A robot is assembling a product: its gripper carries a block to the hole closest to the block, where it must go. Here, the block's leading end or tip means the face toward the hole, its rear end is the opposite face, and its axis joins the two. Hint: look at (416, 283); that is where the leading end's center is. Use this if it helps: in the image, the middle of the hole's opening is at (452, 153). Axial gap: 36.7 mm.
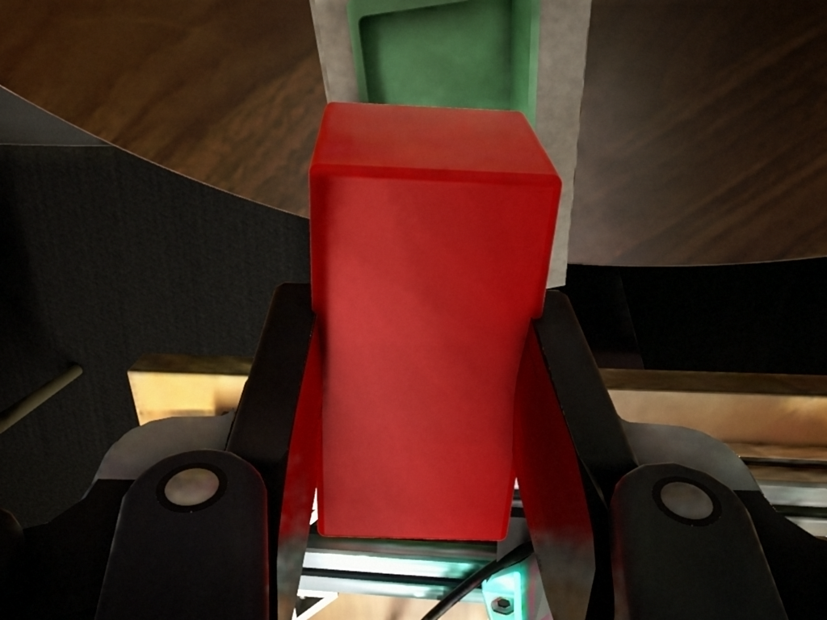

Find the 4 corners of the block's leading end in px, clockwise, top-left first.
(325, 99), (525, 108), (486, 425), (329, 421)
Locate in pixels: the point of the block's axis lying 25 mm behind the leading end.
(420, 370)
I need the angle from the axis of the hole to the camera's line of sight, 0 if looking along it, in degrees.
35°
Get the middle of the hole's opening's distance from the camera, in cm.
15.4 cm
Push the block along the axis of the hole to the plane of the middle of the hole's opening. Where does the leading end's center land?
(381, 163)
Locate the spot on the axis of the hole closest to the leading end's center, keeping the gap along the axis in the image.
(501, 270)
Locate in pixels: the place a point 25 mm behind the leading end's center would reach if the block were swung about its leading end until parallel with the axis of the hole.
(449, 399)
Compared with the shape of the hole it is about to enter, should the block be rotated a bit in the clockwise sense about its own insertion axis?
No
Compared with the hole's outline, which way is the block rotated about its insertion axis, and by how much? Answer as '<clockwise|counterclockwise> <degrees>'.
clockwise 9
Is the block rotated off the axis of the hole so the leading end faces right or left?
Right
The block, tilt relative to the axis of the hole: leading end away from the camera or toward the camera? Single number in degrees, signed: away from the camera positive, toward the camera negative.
16
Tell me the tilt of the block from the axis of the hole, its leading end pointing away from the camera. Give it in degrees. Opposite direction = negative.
16
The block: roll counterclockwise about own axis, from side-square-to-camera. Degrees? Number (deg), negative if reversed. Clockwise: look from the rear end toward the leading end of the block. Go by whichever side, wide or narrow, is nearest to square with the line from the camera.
-5
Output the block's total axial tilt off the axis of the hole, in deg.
17°
